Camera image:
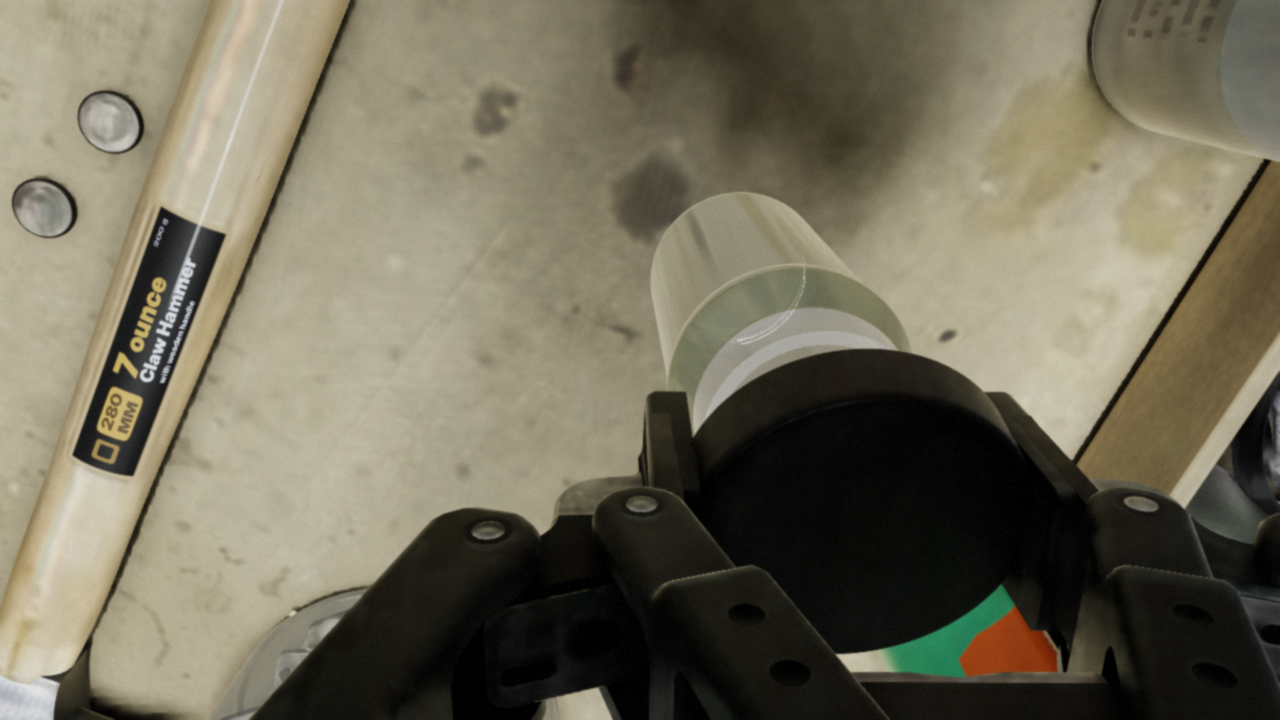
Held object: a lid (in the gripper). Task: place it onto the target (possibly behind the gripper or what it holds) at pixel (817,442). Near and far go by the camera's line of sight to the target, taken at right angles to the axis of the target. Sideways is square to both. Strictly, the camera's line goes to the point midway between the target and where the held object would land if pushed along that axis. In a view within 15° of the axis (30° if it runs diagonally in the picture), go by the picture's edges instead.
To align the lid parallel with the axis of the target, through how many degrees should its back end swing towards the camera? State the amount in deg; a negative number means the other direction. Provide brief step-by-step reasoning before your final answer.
If it were straight, the lid would be seen about 31° from end-on
It's seen about 43° from end-on
Its back end leans 43 - 31 = 12° farther from the camera, so its leading end points closer to the camera
So: 12

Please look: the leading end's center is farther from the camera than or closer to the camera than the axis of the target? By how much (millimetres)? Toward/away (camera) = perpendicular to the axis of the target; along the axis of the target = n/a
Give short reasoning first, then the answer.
Leading end at (842, 486), target at (817, 442)
Gap along the axis ≈ 20.9 mm
Pushed straight on, it lands at (812, 427)
Its miss has a component of 15.2 px closer to the camera
Scale that way ≈ 5.23 px/mm
Offset = 15.2 / 5.23 = 2.9 mm
So: 2.9 mm closer

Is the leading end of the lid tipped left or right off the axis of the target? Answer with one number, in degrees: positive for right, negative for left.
6

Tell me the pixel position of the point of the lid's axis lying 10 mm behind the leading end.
(856, 533)

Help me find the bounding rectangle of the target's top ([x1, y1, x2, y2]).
[700, 330, 934, 544]
